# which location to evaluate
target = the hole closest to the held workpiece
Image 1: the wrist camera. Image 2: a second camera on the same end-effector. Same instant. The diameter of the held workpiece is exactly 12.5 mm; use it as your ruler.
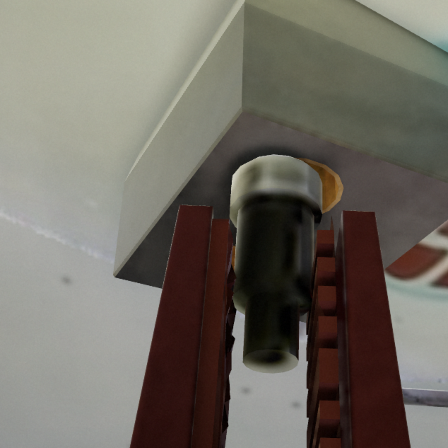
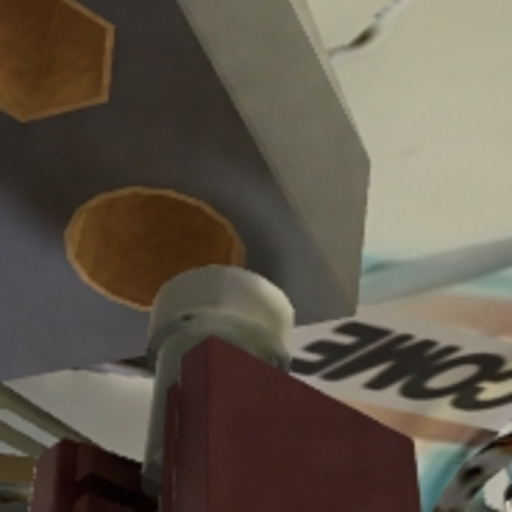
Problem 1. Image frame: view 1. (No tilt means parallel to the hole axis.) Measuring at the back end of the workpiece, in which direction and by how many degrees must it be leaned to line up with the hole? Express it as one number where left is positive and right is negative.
-1.8°
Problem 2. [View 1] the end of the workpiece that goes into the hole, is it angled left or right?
right
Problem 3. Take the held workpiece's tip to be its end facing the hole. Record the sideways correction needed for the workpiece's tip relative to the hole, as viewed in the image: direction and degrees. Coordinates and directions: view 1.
Left, 1.8°
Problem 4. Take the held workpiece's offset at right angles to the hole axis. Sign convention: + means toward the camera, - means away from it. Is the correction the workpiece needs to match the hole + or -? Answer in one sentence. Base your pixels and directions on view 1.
The correction is -.
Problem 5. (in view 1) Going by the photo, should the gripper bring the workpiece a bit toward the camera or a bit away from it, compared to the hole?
A bit away from the camera, 7.1 mm.
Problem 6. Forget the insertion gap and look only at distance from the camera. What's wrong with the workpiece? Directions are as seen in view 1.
Too close to the camera.
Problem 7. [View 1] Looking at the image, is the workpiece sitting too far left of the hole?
Yes
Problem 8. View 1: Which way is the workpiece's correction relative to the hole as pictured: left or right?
Right
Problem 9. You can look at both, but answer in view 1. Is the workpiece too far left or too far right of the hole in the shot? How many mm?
Left, 1.6 mm
